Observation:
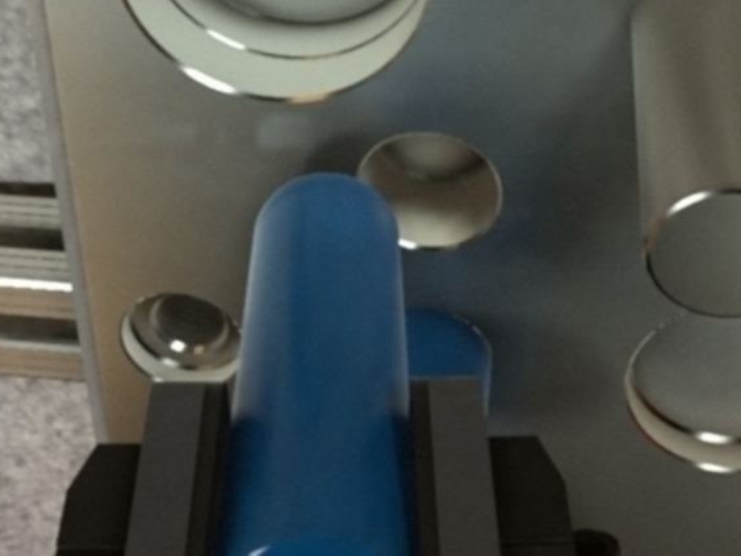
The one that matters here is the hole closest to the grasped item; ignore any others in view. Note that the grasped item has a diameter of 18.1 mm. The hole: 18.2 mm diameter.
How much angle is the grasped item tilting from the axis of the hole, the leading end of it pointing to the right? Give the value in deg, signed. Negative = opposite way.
-7

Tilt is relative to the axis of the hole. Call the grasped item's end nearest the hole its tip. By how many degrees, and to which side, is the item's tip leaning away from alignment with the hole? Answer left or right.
7 degrees, left

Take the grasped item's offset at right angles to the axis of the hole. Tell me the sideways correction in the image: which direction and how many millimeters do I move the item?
Right, 11.5 mm

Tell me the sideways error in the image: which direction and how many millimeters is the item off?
Left, 11.5 mm

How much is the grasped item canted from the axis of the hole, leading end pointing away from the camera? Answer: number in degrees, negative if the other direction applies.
10

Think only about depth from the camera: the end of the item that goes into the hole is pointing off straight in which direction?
Away from the camera
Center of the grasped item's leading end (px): [327, 233]
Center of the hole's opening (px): [427, 192]
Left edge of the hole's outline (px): [358, 177]
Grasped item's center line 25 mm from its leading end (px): [323, 351]
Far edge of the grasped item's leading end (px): [316, 294]
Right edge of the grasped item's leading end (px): [397, 244]
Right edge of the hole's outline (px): [497, 207]
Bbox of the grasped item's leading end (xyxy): [254, 170, 399, 295]
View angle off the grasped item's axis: 31 degrees
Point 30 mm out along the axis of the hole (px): [400, 351]
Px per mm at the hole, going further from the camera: 6.1
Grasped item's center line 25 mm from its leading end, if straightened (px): [290, 375]
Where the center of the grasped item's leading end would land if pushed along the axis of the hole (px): [340, 184]
